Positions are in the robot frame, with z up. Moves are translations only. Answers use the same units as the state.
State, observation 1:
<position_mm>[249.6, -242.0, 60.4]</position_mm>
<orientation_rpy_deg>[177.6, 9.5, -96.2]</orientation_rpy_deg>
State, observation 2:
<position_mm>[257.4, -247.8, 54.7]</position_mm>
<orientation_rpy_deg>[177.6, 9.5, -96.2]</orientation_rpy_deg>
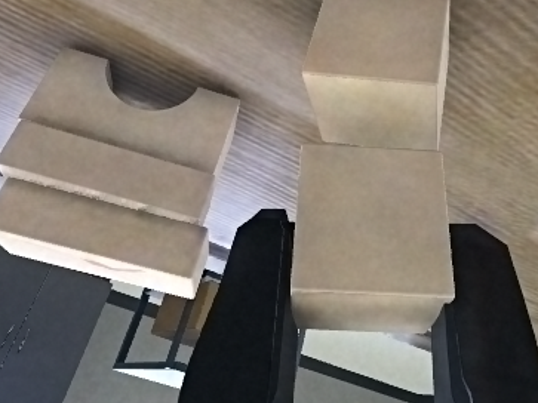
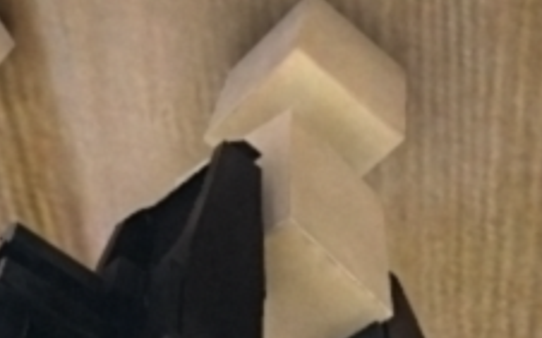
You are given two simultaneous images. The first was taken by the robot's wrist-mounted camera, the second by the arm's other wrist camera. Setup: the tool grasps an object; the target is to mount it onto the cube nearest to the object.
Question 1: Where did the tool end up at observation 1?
[249.6, -242.0, 60.4]
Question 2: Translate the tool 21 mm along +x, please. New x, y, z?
[278.4, -247.8, 54.7]
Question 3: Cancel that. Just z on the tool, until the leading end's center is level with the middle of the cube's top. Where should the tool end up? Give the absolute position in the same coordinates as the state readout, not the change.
[257.4, -247.8, 42.4]
